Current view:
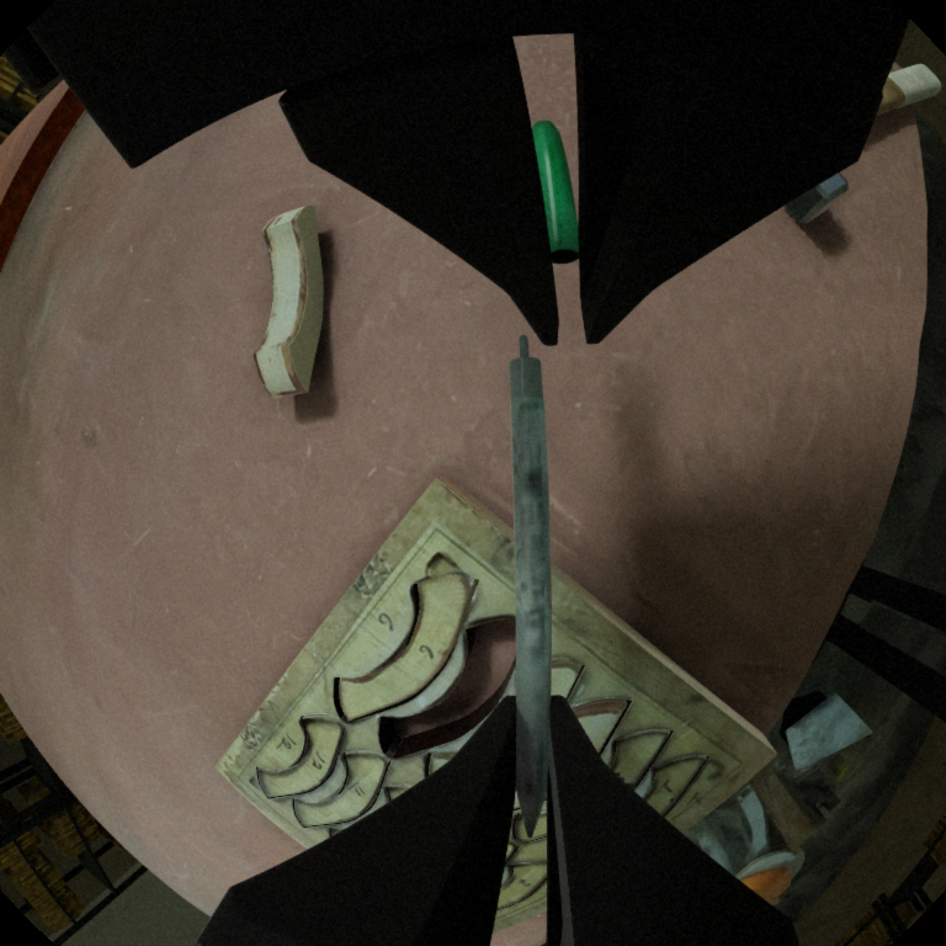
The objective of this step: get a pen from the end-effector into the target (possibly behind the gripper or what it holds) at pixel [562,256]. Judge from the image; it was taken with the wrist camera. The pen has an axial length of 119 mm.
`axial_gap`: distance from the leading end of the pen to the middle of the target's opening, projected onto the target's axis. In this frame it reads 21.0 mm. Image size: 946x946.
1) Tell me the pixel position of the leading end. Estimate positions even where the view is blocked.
[523, 335]

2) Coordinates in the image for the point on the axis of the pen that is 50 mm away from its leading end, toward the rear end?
[532, 558]

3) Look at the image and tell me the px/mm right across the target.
4.0

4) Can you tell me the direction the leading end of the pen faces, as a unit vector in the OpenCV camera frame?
[-0.02, -0.99, 0.16]

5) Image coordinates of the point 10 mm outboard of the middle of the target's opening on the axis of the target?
[566, 292]

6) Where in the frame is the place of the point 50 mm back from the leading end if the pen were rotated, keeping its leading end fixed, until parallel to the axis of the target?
[533, 553]

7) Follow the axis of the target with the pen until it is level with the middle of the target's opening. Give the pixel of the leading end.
[517, 255]

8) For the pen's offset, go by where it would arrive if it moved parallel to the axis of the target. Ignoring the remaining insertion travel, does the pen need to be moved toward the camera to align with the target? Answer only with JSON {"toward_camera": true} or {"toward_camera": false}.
{"toward_camera": false}

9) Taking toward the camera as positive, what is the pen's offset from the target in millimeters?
3 mm

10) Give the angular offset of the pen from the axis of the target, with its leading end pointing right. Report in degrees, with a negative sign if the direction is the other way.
0

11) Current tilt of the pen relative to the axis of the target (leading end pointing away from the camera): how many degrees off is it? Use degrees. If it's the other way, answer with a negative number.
11

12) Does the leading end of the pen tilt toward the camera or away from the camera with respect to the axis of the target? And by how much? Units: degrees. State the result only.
away, 11 degrees
